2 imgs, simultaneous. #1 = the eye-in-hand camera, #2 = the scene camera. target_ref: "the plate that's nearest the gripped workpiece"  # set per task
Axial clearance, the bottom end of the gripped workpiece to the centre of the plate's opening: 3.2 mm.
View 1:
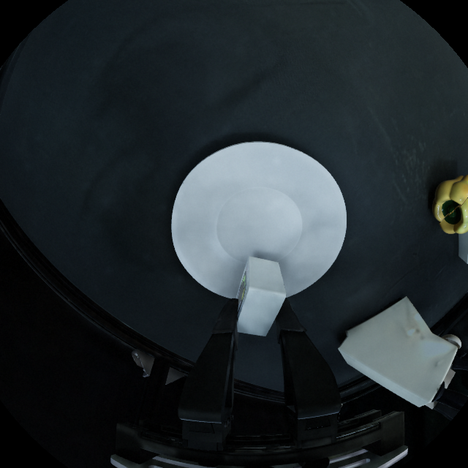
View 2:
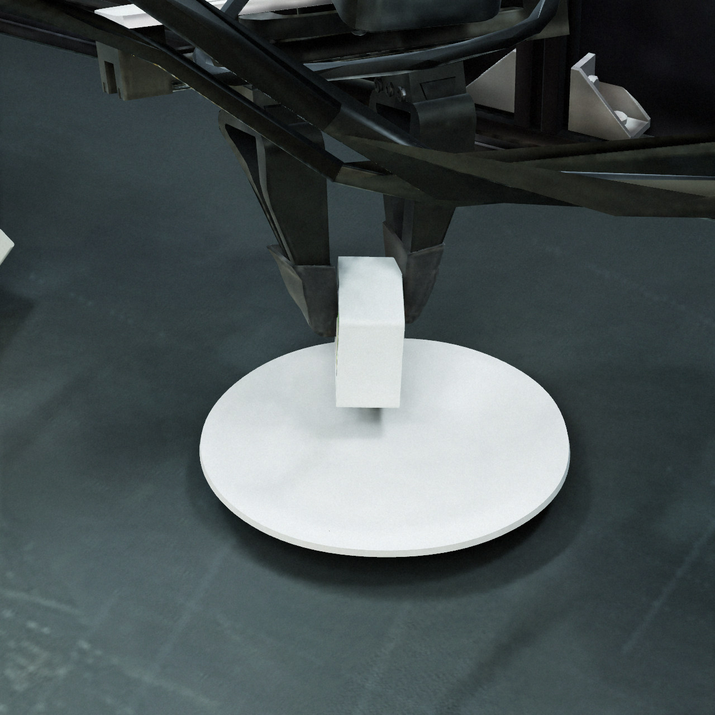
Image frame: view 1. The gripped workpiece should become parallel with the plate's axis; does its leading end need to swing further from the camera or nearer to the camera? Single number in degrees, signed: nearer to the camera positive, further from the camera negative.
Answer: 5.7
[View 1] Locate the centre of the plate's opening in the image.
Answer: (261, 238)
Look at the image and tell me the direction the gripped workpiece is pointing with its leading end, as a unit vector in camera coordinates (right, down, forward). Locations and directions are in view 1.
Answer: [0.06, -0.38, 0.92]
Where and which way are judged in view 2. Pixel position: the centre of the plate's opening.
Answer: (386, 437)
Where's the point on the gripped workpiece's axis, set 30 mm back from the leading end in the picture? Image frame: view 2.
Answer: (369, 304)
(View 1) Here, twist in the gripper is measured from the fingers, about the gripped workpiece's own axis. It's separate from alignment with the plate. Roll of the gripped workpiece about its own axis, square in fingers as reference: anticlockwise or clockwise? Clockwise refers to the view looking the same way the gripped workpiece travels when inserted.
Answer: clockwise
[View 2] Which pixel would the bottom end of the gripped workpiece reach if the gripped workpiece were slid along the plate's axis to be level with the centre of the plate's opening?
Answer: (366, 382)
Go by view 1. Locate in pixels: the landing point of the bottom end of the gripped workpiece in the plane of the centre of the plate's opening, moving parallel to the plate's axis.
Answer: (256, 277)
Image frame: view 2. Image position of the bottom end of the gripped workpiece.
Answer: (366, 374)
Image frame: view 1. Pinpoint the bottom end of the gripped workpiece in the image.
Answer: (256, 279)
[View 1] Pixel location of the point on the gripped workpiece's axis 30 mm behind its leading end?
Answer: (257, 308)
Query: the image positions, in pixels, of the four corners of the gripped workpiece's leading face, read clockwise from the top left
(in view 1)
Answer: (248, 254), (278, 261), (262, 300), (236, 295)
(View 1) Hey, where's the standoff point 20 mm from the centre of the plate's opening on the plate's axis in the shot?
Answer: (264, 255)
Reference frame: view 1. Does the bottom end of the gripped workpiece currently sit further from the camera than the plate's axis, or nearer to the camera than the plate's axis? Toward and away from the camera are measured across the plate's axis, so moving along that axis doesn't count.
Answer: further
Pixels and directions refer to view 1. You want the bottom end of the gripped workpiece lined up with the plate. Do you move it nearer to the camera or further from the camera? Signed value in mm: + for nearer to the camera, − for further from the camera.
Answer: 32.4
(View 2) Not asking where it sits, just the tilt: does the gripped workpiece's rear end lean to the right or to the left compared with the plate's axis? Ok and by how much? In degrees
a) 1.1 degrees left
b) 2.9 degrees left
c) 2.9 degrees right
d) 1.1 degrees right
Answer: c
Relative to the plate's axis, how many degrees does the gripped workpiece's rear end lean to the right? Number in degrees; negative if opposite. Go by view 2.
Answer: 2.9
